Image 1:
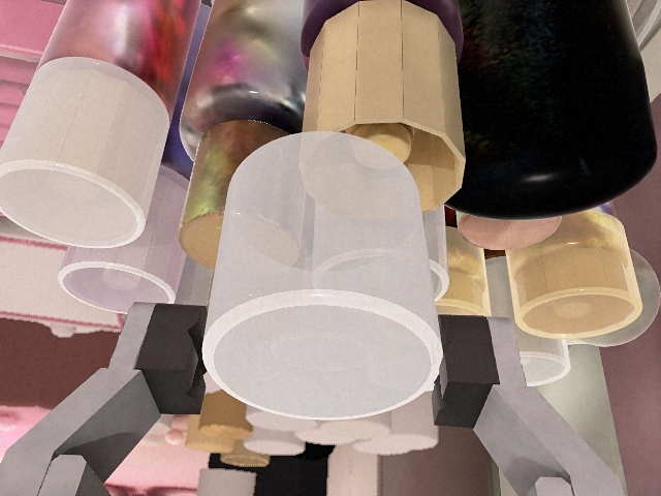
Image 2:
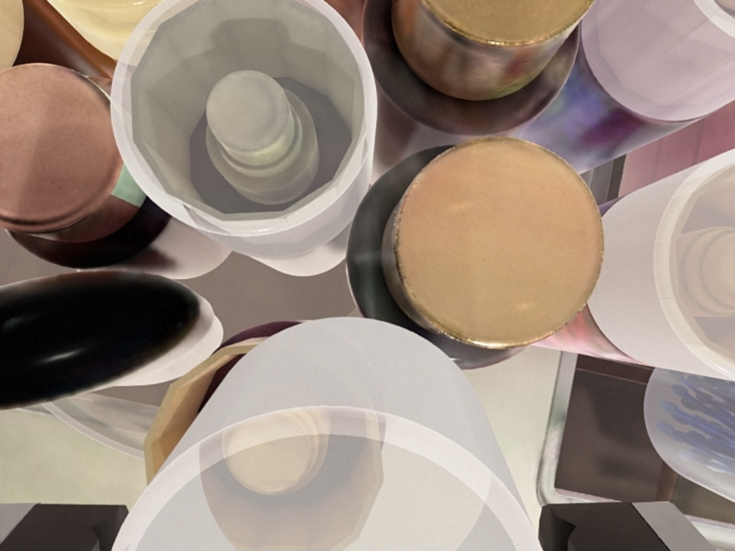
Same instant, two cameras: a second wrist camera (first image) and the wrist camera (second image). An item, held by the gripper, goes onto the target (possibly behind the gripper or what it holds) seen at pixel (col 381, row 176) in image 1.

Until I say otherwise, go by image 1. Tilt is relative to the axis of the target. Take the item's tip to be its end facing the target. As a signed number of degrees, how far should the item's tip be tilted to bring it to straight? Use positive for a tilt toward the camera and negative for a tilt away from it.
+11.0°

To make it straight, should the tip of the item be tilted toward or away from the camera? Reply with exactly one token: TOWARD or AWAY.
TOWARD

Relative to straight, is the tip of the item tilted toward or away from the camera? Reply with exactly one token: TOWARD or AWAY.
AWAY

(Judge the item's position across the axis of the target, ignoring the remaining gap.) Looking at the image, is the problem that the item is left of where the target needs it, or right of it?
It's left of it.

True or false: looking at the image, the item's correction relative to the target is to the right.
True

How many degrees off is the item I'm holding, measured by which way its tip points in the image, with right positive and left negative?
-2.4°

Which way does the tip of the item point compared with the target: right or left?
Left

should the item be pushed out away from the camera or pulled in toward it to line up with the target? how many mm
pulled in toward the camera, 2.0 mm
